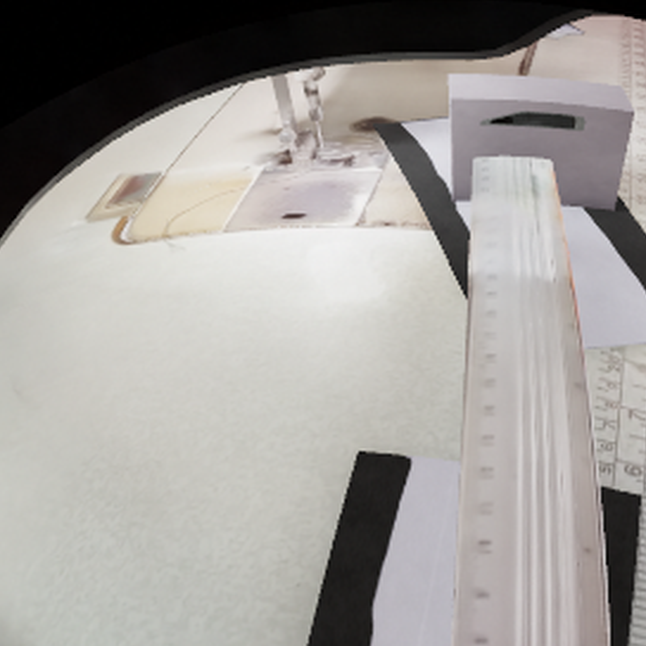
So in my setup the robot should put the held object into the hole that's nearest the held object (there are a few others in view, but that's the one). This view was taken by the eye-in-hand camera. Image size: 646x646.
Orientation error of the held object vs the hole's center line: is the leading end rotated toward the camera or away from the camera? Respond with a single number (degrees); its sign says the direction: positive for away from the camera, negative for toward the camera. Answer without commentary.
7
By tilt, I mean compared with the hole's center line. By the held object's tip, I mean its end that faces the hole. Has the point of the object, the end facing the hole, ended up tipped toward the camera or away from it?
Away from it
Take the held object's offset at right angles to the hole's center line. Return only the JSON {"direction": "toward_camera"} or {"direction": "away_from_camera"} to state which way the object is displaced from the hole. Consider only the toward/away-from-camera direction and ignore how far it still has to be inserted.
{"direction": "away_from_camera"}
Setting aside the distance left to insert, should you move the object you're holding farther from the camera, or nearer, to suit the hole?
Nearer
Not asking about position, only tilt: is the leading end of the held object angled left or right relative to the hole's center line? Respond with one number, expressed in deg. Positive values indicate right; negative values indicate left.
1
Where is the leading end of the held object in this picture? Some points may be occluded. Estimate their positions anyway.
(512, 158)
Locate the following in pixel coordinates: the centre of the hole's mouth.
(533, 119)
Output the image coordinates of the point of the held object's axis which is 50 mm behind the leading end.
(516, 208)
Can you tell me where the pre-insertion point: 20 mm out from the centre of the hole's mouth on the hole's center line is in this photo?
(538, 138)
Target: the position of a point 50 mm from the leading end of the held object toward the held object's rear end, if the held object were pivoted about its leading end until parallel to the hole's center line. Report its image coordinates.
(522, 221)
